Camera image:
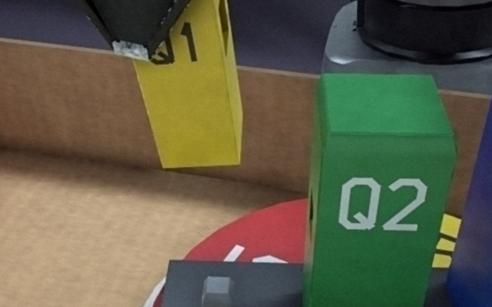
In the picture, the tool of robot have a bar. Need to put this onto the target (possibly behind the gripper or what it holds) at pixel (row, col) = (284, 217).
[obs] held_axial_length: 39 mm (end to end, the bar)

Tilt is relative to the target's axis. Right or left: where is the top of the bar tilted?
left
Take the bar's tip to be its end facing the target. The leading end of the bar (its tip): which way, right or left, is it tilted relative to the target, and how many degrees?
Right, 6°
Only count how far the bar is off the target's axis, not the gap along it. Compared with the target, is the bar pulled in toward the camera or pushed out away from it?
Pushed out
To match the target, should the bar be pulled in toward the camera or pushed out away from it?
Pulled in
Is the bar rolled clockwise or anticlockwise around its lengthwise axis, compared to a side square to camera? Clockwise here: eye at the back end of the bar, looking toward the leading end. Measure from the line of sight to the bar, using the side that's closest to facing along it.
Clockwise
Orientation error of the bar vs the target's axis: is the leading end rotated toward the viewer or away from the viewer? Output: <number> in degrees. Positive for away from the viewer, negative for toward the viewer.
+9
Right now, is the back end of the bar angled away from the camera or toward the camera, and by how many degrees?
Toward the camera, 9 degrees
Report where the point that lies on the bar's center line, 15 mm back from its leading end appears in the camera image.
[191, 76]
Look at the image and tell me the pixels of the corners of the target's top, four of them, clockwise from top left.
[205, 274], [232, 275], [230, 295], [203, 294]
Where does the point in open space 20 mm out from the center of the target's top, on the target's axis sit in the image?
[215, 213]
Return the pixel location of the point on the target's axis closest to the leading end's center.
[212, 147]
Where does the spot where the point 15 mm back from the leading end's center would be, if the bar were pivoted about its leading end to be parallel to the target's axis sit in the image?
[200, 68]
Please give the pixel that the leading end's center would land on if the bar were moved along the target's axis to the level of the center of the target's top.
[210, 276]
